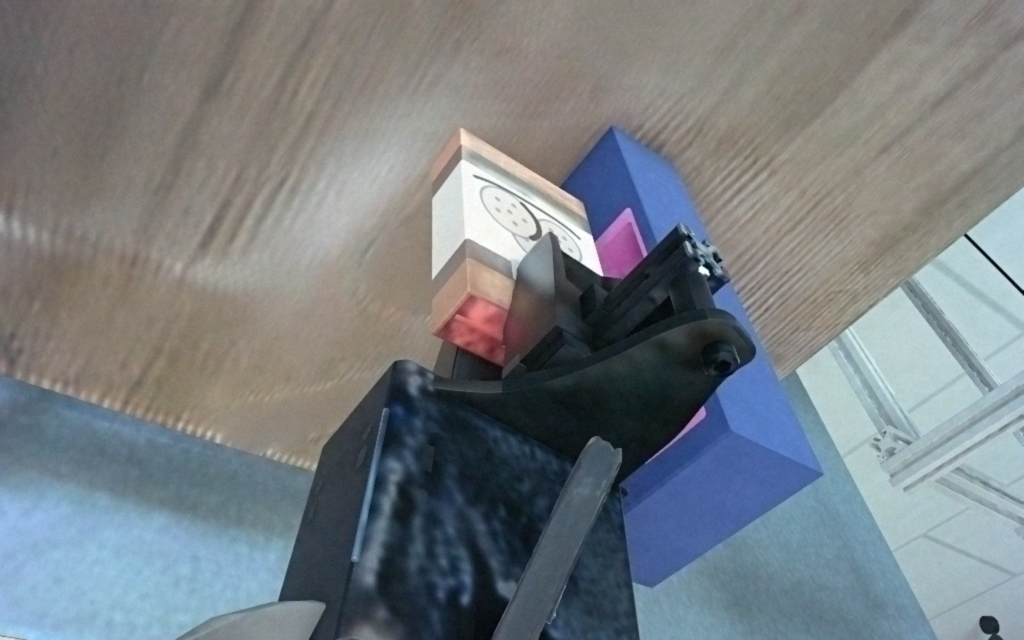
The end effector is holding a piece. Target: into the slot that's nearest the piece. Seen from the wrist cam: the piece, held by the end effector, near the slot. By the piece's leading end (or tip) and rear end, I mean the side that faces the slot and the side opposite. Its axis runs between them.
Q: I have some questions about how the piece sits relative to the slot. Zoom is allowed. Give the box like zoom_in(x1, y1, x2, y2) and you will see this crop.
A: zoom_in(330, 140, 760, 570)
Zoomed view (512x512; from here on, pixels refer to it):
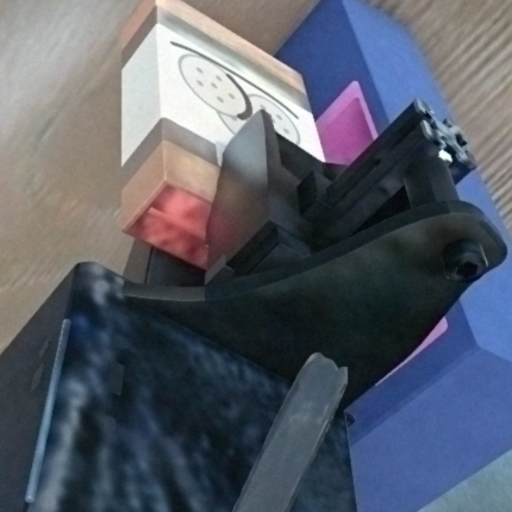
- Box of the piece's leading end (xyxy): [265, 72, 359, 319]
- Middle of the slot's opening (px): x=364, y=212
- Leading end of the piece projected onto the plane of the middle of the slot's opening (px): x=369, y=214
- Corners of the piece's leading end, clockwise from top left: x=301, y=72, x=359, y=275, x=309, y=319, x=265, y=112
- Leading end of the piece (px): x=305, y=181
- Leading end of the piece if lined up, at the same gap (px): x=300, y=179
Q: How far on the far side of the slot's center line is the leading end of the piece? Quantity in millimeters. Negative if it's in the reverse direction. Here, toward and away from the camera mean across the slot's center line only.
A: -2.3
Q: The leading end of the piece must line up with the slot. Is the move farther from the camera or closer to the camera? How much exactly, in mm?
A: 2.3 mm farther
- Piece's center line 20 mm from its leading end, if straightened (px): x=237, y=146
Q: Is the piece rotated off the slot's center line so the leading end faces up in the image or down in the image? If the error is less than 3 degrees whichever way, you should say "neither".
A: neither
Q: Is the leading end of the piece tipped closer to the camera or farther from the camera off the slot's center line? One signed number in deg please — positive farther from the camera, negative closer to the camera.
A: 0
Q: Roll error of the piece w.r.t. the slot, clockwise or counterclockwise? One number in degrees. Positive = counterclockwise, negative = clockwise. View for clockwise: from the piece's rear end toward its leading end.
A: 0
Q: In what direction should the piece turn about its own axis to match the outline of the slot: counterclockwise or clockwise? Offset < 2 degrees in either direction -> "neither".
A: neither
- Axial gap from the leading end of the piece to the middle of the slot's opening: 20.8 mm
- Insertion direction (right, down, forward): [0.81, 0.38, 0.44]
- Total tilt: 1 degree
